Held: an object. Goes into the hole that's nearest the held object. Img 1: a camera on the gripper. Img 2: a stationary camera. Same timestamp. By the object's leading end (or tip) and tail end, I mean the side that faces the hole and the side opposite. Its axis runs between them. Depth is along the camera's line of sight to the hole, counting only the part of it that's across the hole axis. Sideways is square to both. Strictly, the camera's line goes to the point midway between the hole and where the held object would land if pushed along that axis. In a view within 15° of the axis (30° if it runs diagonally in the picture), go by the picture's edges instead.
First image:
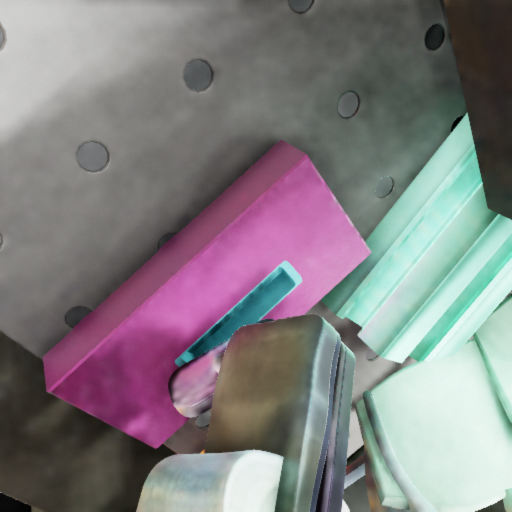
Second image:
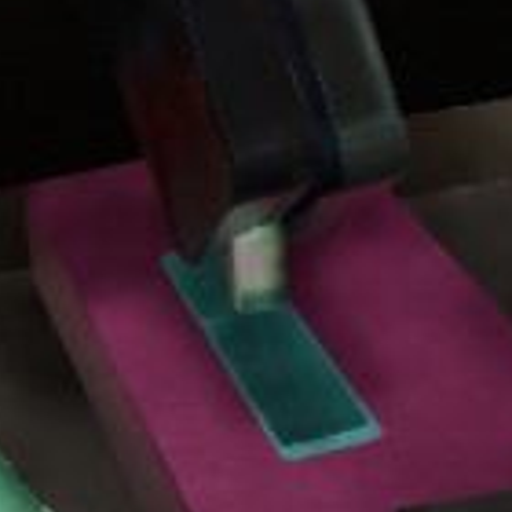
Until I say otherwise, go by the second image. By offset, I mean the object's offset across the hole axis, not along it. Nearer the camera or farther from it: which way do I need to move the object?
Nearer the camera.
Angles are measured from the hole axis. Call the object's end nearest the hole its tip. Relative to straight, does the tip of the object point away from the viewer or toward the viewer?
toward
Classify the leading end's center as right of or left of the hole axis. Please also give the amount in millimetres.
Left, 1 mm
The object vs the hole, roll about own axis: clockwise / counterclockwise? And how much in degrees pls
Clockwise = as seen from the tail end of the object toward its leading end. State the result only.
Clockwise, 12°
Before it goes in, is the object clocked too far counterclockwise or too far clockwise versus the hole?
clockwise
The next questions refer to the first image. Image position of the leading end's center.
(222, 348)
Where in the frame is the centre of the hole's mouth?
(239, 320)
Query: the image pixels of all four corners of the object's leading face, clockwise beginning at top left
(167, 372), (268, 313), (275, 325), (176, 383)
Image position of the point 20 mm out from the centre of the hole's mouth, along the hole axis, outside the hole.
(279, 377)
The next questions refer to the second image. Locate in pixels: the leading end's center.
(245, 256)
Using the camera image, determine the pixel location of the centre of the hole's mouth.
(261, 338)
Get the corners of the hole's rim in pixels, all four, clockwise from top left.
(167, 264), (244, 246), (371, 425), (282, 447)
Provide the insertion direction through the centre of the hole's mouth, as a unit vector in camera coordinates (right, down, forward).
[0.11, 0.80, 0.59]
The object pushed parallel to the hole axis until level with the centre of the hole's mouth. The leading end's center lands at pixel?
(247, 297)
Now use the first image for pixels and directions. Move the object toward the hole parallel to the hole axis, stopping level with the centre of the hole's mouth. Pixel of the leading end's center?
(215, 337)
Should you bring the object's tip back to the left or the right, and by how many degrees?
The left, 5°
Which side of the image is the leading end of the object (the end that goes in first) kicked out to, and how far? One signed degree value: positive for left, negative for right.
-5°
